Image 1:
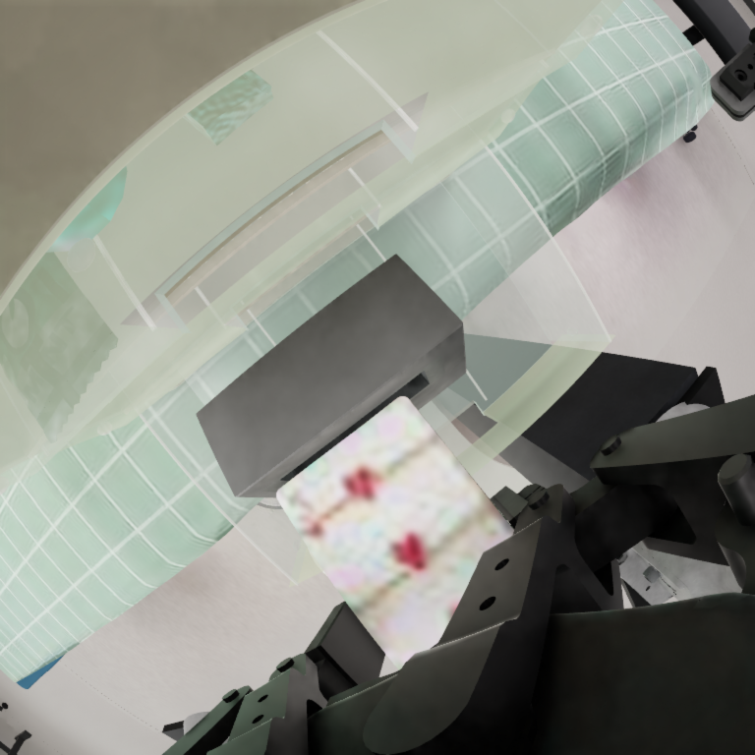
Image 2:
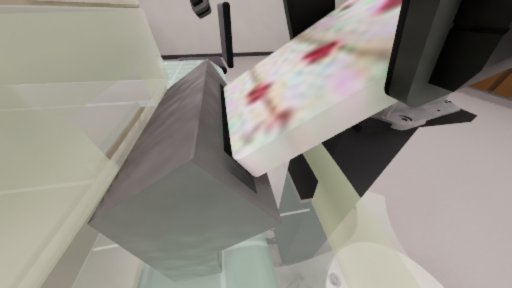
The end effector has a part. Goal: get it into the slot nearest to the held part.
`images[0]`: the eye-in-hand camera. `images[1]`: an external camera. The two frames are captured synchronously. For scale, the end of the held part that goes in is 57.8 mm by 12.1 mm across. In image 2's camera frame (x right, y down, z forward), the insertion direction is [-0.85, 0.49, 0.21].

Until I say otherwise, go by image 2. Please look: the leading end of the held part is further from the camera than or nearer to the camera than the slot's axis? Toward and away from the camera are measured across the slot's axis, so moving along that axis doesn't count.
nearer
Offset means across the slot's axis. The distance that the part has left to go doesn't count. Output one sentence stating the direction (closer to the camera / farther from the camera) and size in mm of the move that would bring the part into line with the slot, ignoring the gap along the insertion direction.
Move it 7.4 mm farther from the camera.
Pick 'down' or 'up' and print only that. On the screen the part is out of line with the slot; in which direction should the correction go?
up
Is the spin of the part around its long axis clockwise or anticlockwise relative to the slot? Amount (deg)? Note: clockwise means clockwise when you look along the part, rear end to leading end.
1° anticlockwise
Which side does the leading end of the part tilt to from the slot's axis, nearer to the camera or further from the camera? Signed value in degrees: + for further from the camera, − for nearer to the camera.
-1
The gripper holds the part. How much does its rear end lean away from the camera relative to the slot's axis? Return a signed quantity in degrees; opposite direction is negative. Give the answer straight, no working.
1
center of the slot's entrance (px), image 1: (356, 431)
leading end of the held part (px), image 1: (340, 446)
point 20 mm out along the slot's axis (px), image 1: (389, 477)
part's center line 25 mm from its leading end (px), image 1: (382, 505)
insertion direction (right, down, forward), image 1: [-0.56, -0.74, 0.37]
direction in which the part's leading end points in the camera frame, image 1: [-0.58, -0.73, 0.36]
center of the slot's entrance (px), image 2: (232, 118)
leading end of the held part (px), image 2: (233, 123)
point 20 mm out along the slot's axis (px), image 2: (266, 95)
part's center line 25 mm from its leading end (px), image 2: (282, 92)
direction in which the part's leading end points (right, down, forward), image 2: [-0.85, 0.50, 0.19]
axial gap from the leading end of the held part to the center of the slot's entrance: 1.4 mm
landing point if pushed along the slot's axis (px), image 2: (231, 124)
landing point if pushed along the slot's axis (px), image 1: (338, 443)
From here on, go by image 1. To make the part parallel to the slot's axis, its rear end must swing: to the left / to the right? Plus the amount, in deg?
1° left
